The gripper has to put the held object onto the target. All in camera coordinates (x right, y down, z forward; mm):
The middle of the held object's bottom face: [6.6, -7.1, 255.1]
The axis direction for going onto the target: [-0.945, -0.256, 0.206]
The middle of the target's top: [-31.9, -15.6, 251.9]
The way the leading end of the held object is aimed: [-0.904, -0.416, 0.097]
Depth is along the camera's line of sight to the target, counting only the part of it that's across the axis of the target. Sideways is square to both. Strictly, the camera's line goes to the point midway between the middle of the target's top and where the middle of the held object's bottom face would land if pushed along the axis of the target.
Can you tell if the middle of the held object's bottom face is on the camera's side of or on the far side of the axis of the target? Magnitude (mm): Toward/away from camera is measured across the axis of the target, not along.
11.3 mm to the far side

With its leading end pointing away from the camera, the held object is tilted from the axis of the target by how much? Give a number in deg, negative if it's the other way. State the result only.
-6

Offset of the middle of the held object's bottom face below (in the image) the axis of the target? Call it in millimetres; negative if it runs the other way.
-1.5

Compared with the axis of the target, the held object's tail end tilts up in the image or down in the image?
down
